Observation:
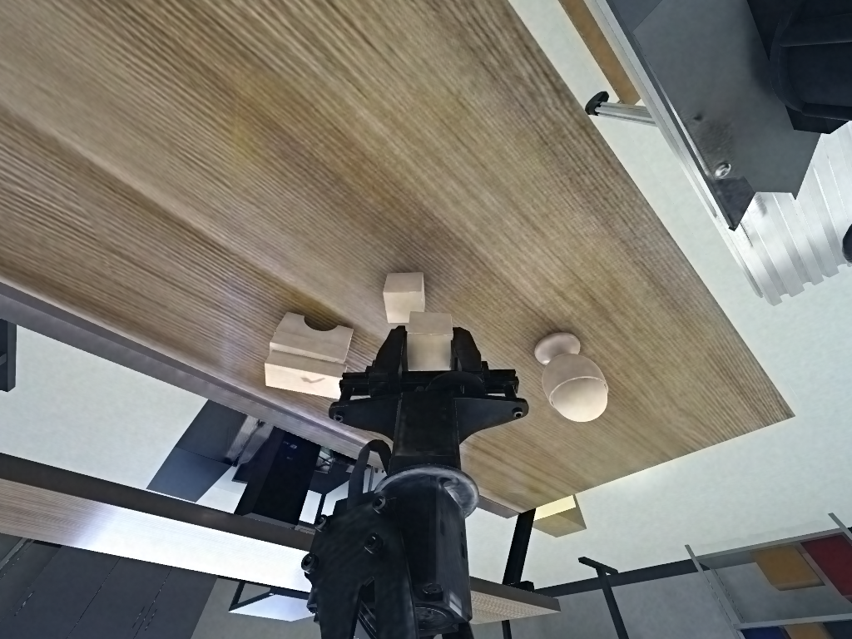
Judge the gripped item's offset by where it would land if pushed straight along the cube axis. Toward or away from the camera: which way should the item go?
Toward the camera
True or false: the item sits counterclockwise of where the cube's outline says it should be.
False.
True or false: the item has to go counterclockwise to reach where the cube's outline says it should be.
True.
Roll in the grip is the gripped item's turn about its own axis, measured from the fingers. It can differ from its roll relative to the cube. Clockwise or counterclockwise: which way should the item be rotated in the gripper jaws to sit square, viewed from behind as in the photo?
Counterclockwise
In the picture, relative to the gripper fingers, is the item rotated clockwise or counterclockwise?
It's rotated clockwise.
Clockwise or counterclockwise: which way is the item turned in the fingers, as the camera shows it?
clockwise
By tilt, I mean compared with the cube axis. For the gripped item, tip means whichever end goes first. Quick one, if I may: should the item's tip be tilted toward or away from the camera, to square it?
Toward
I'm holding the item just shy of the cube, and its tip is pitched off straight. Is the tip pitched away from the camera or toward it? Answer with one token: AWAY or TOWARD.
AWAY
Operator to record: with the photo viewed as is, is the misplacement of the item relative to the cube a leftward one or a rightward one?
Rightward
